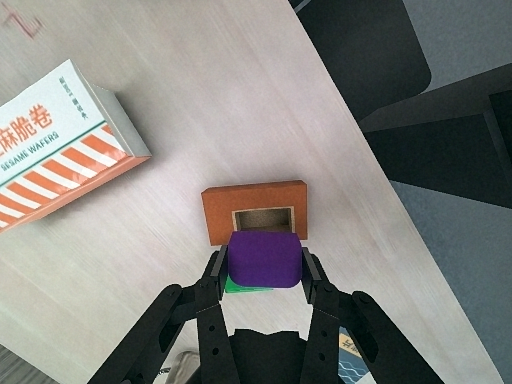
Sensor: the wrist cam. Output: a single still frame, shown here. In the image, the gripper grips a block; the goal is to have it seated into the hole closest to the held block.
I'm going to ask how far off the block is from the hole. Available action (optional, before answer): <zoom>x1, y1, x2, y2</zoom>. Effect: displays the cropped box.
<zoom>200, 190, 330, 320</zoom>
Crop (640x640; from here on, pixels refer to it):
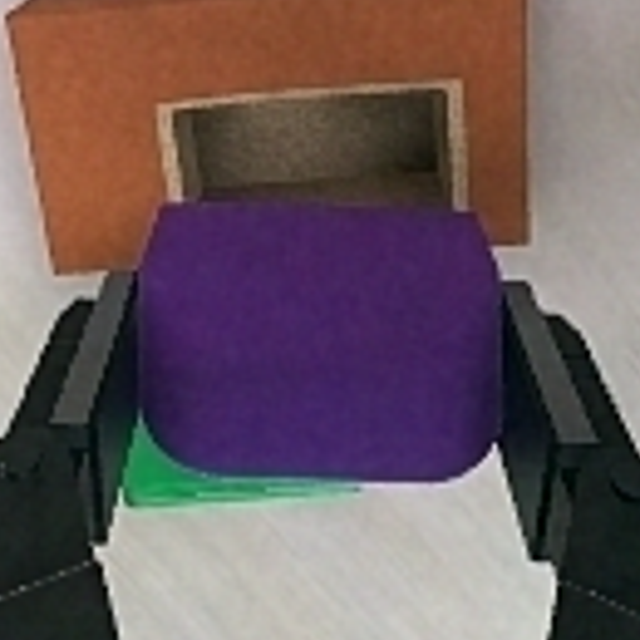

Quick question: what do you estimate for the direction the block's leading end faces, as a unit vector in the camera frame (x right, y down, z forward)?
[0.03, -0.32, 0.95]

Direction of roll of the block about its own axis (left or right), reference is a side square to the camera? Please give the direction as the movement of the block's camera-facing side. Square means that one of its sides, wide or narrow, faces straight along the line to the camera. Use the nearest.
Right

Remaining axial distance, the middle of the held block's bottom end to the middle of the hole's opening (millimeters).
Can't tell exactly from this far: about 21 to 41 mm. A closer look would help.

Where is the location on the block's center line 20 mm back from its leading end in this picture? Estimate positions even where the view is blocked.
(318, 340)

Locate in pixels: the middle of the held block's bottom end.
(316, 268)

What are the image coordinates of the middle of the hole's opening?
(313, 162)

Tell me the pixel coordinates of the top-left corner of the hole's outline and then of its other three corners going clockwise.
(169, 107), (448, 86), (453, 215), (187, 233)

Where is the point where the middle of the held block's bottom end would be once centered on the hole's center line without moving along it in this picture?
(316, 232)

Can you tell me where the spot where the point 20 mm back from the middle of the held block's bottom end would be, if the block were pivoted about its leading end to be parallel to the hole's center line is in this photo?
(318, 333)

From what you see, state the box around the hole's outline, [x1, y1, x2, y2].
[169, 86, 453, 233]

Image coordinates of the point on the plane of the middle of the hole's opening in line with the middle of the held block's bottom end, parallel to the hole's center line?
(313, 192)

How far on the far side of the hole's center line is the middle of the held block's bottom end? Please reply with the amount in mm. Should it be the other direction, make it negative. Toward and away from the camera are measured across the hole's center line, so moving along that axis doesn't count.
8.1

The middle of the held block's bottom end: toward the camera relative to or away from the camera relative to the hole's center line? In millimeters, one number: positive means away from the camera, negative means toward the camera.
8.1

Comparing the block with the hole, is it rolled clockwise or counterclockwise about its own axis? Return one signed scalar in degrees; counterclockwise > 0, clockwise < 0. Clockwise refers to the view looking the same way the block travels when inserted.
-6.4

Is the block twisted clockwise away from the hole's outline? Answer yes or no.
Yes
